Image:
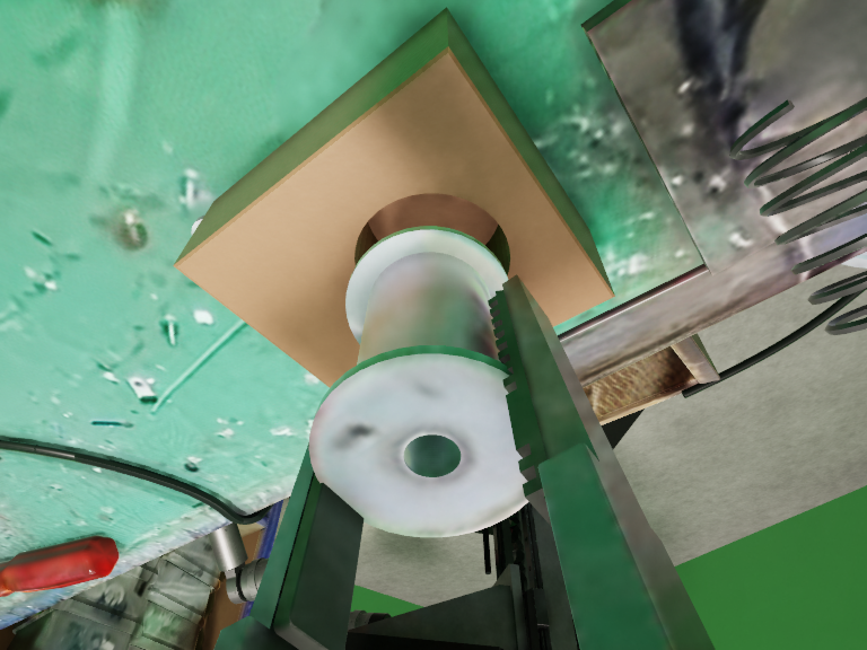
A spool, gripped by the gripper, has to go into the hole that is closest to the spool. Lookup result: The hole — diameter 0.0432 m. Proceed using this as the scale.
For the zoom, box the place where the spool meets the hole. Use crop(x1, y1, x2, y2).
crop(240, 110, 780, 650)
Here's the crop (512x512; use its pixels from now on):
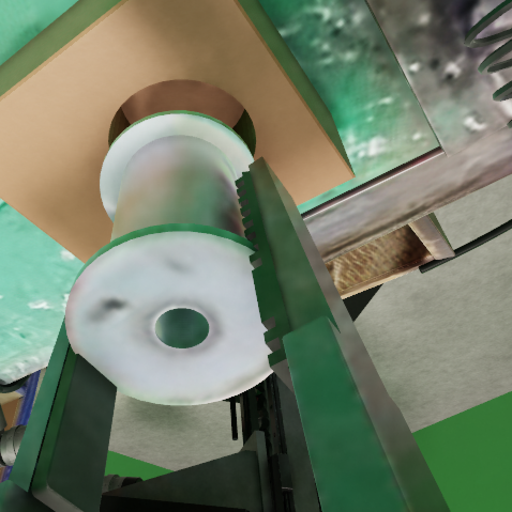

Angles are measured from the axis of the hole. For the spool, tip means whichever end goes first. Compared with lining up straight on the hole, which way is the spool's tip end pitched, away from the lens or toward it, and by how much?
Away from the lens, 12°

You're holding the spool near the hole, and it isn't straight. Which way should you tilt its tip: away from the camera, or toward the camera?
toward

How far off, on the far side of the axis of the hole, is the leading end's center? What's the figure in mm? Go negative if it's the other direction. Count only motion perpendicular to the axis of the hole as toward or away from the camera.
0.3

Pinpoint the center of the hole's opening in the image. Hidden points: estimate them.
(182, 146)

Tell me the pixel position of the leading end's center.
(179, 184)

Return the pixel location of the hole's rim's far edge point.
(180, 201)

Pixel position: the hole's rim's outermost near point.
(183, 79)

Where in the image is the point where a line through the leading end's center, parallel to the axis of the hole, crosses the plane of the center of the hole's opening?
(179, 146)
